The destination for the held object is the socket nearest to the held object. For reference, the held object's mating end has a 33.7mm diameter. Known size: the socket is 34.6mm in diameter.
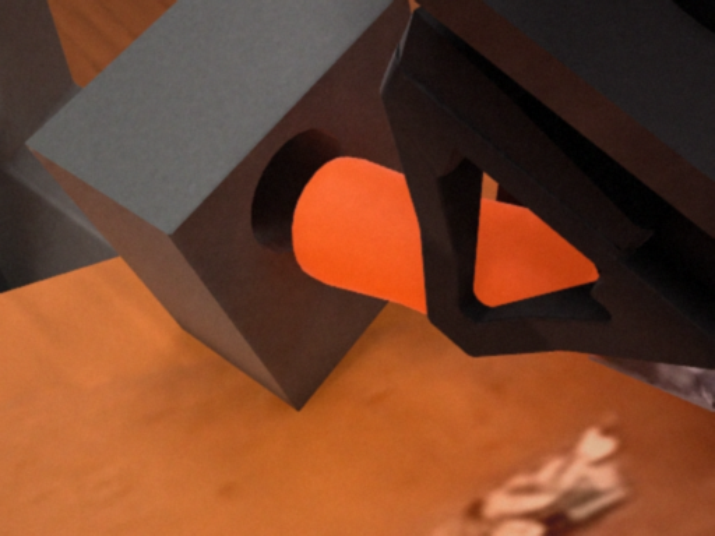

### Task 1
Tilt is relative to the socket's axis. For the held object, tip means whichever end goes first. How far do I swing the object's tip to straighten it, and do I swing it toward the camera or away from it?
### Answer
3°, toward the camera
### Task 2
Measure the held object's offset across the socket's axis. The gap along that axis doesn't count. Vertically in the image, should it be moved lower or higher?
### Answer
Higher
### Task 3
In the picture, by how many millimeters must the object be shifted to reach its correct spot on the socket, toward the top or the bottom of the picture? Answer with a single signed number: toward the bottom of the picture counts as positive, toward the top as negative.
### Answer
-2.1 mm
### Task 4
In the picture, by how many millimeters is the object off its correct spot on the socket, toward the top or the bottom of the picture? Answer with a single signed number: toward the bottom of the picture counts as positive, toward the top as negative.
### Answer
+2.1 mm
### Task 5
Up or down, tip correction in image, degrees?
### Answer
Up 8°
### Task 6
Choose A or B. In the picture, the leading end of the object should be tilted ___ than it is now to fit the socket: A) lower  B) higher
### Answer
B
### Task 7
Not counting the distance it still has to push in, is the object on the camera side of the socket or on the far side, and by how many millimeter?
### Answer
On the far side, 10.2 mm.
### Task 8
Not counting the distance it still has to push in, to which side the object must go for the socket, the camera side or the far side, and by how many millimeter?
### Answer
To the camera side, 10.2 mm.
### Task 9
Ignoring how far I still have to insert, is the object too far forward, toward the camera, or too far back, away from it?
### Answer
It's too far back.
